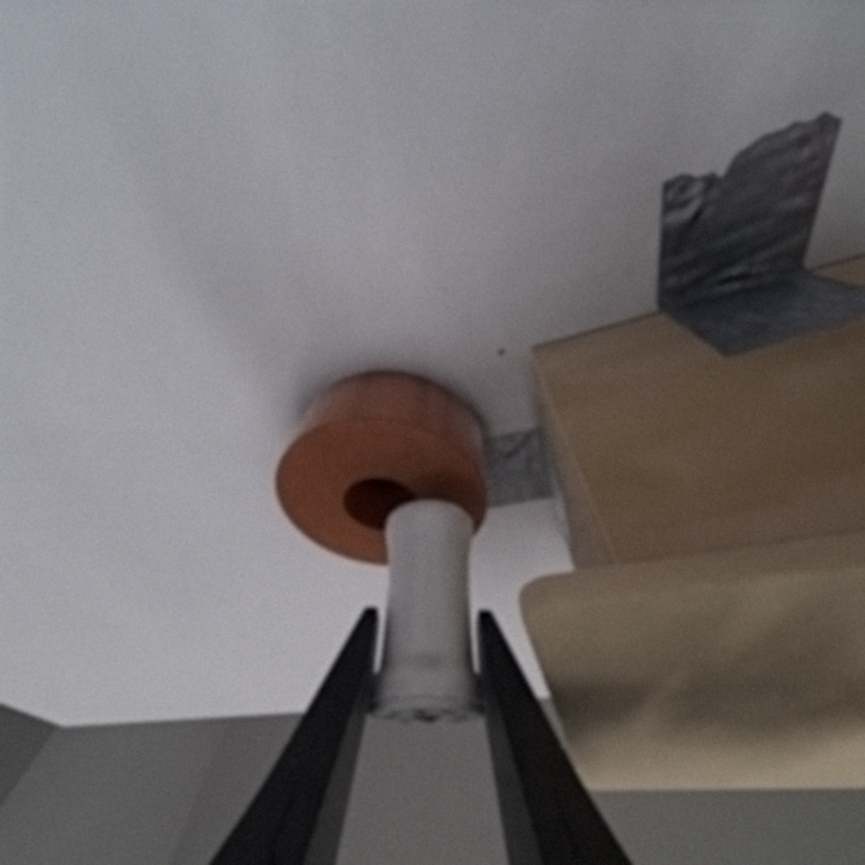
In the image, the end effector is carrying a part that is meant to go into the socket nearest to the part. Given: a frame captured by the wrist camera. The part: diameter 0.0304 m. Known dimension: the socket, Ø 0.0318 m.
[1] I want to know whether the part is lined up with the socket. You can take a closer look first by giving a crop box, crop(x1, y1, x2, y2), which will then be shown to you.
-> crop(270, 410, 670, 810)
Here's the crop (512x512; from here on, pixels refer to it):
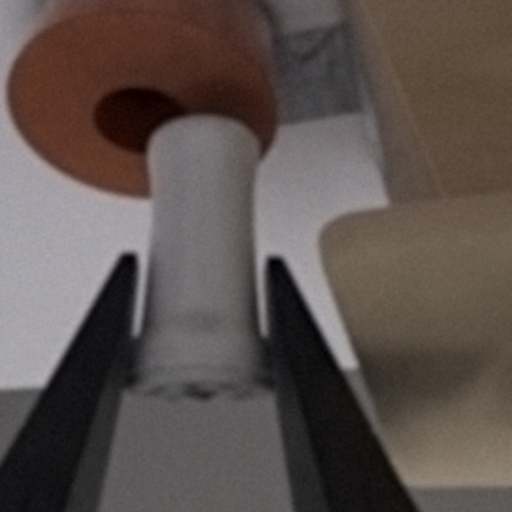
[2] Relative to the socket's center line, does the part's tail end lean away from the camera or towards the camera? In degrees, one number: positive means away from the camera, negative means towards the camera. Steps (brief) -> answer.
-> If it were straight, the part would be seen about 51° from end-on
It's seen about 59° from end-on
Its tail end leans 59 - 51 = 8° away from the camera, so its leading end points towards the camera
So: 8
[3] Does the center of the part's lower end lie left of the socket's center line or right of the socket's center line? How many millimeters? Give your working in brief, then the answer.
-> Leading end at (204, 144), socket at (142, 122)
Gap along the axis ≈ 14.8 mm
Pushed straight in, it lands at (206, 106)
Its miss has a component of 61.3 px right
Scale that way ≈ 3.2 px/mm
Offset = 61.3 / 3.2 = 19.2 mm
So: 19.2 mm right
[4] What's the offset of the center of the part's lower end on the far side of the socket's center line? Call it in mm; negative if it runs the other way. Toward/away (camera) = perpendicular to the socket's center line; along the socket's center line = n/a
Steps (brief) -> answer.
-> Leading end at (204, 144), socket at (142, 122)
Gap along the axis ≈ 14.8 mm
Pushed straight in, it lands at (206, 106)
Its miss has a component of 24.8 px towards the camera
Scale that way ≈ 2.2 px/mm
Offset = 24.8 / 2.2 = 11.3 mm
So: -11.3
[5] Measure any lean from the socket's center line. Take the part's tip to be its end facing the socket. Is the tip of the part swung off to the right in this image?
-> No.
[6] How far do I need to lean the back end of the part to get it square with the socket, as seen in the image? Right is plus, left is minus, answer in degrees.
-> -3°
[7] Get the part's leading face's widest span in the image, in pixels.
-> 107
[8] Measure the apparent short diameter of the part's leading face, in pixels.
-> 57
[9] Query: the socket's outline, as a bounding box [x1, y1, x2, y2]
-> [92, 86, 191, 154]
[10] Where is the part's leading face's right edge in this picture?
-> (257, 148)
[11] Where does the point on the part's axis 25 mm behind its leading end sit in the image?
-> (202, 235)
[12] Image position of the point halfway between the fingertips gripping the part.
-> (207, 258)
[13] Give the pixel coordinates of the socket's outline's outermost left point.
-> (92, 116)
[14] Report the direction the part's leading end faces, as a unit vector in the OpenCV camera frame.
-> [0.01, -0.71, 0.71]
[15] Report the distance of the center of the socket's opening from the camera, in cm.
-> 15.2 cm
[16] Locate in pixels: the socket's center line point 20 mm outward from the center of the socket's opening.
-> (131, 176)
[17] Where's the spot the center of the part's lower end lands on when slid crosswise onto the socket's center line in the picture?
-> (134, 160)
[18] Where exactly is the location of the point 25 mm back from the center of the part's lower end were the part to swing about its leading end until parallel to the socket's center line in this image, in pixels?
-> (199, 227)
